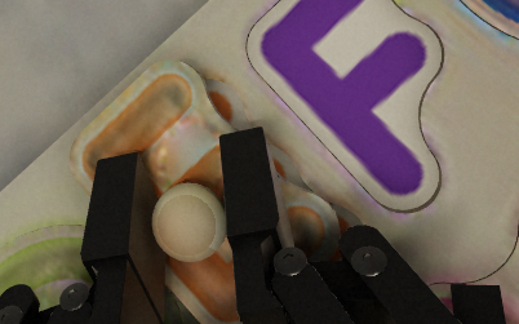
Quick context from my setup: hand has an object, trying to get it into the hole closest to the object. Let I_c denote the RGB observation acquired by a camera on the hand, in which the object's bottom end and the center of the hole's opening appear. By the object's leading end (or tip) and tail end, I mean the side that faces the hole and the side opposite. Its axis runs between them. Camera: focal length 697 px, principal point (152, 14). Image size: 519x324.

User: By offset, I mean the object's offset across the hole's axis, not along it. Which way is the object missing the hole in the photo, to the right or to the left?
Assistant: It's missing it to the left.
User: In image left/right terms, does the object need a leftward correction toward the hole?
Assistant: No
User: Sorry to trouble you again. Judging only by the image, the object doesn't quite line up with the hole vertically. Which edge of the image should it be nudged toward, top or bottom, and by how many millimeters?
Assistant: Bottom, 4 mm
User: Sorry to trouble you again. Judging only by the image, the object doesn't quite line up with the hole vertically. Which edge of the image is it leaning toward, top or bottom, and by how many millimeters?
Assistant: Top, 4 mm
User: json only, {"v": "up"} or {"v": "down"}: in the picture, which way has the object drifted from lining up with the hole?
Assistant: {"v": "up"}
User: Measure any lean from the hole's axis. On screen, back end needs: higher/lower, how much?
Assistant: Lower, 3°
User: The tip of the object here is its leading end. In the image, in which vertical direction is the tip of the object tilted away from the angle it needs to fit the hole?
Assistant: Down
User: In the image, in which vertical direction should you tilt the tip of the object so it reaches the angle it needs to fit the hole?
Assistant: Up
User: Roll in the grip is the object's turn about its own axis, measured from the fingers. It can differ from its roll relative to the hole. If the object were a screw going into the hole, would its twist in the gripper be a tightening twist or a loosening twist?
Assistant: It would be a loosening twist of 32 degrees.
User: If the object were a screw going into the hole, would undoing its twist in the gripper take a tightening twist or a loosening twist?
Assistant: It would take a tightening twist of 32 degrees.
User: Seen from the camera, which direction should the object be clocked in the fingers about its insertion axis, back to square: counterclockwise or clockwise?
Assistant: clockwise
